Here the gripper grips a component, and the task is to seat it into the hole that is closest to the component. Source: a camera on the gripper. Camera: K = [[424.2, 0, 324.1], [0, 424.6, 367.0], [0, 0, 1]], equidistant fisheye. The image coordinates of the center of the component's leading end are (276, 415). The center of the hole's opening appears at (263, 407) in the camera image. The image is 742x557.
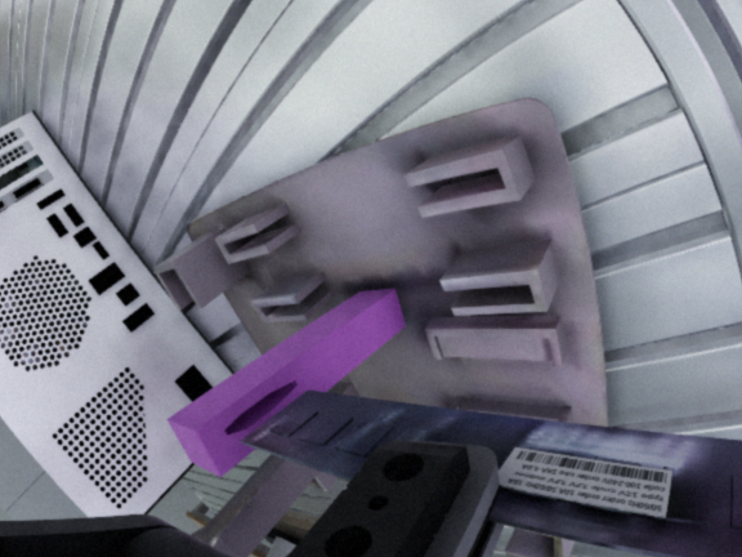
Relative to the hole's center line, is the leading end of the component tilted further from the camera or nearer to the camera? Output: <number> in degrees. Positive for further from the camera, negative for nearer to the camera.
0

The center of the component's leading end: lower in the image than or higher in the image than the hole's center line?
Lower

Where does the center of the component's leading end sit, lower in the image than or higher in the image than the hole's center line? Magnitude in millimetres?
1.7 mm lower
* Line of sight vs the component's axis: 38°
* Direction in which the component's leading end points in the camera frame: [-0.69, -0.06, 0.72]
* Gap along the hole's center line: 7.7 mm
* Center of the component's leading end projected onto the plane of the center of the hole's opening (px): (262, 412)
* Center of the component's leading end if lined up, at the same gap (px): (277, 410)
